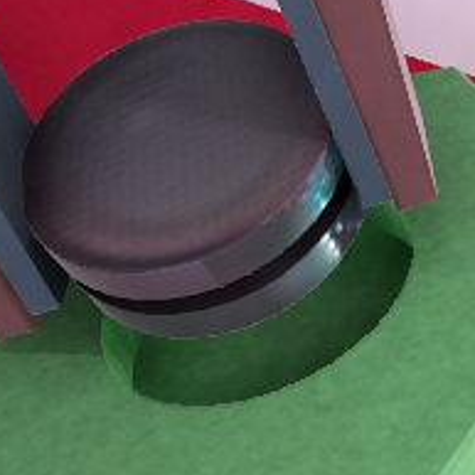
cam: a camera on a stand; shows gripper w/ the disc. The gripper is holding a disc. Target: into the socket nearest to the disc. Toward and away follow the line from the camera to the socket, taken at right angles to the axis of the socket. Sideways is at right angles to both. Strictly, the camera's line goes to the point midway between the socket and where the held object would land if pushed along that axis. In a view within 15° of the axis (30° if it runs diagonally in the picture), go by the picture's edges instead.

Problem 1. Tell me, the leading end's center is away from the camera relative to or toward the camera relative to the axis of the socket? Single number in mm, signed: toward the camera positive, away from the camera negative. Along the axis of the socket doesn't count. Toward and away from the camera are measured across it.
-5.1

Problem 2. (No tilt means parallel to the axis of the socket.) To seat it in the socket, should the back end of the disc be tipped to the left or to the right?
right

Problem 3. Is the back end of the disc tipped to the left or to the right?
left

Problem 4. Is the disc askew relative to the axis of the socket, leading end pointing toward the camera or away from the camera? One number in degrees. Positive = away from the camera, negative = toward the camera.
+12

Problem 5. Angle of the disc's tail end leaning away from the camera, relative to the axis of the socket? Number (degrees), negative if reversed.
-12

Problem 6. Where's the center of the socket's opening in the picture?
x=257, y=280

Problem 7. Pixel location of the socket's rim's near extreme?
x=308, y=376

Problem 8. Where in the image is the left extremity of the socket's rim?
x=104, y=357

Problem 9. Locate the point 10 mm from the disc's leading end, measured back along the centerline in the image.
x=186, y=153

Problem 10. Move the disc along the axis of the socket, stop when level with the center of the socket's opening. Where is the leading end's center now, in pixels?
x=248, y=254

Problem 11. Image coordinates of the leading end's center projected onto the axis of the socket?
x=233, y=236
